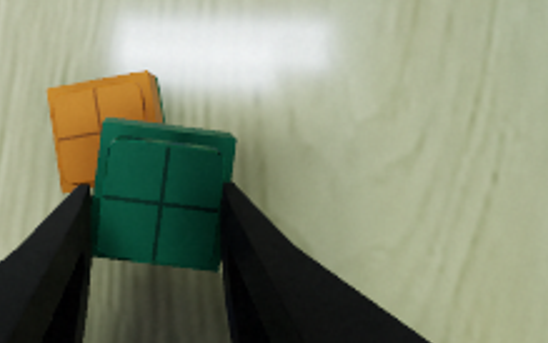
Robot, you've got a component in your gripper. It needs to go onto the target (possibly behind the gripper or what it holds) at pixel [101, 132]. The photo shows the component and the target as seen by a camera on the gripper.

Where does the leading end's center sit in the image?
(160, 186)
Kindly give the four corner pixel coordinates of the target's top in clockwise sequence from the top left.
(49, 94), (138, 78), (154, 171), (63, 186)
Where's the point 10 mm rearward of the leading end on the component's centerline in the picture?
(161, 198)
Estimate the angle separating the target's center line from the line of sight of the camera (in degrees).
13
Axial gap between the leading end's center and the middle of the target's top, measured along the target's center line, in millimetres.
Can't tell exactly when looking along the axis: probably 8 to 23 mm. A look from the side would settle it.
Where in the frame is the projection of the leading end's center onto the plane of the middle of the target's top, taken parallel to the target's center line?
(166, 178)
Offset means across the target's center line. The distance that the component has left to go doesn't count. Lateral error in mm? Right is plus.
19.0 mm
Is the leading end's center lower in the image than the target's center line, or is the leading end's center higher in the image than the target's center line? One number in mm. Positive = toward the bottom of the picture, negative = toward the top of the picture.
12.8
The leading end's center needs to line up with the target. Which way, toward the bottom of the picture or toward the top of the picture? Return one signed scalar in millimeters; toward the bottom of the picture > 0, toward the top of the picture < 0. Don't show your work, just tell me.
-12.8
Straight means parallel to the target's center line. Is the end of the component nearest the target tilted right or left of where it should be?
left
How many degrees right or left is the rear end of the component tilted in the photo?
6° right.
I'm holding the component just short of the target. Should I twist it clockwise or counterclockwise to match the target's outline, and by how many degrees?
Counterclockwise, 18 degrees.
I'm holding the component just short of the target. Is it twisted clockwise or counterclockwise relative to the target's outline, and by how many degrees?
Clockwise, 18 degrees.
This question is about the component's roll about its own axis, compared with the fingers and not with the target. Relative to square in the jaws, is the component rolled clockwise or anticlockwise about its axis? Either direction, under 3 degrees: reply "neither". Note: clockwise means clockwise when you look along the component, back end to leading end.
clockwise
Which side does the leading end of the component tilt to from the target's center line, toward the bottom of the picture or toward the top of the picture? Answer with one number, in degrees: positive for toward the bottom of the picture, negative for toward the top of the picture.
-6
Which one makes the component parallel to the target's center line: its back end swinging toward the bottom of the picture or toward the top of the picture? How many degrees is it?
6 degrees up
